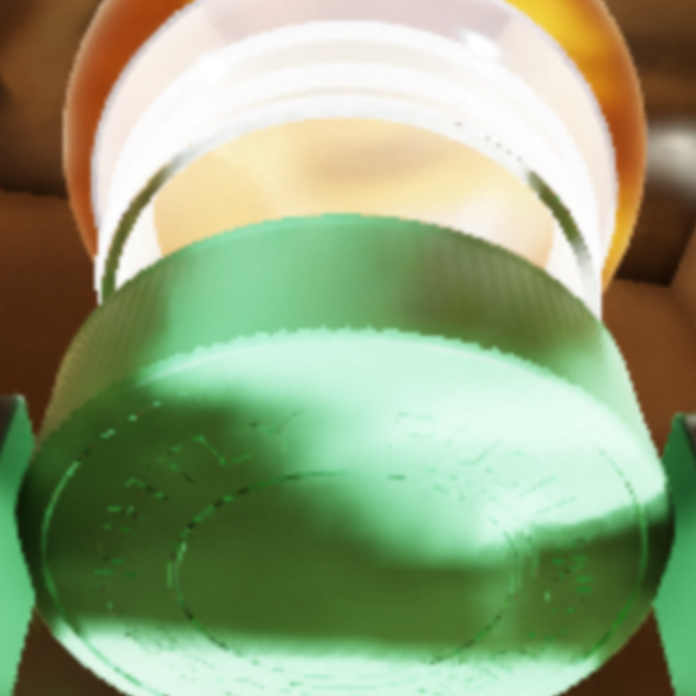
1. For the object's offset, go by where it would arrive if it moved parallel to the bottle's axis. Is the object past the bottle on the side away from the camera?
Yes
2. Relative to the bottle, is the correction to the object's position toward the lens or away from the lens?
Toward the lens
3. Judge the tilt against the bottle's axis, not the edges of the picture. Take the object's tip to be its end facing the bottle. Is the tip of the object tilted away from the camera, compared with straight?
No
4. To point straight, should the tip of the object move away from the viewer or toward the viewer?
away
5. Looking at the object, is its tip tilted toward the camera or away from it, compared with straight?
toward
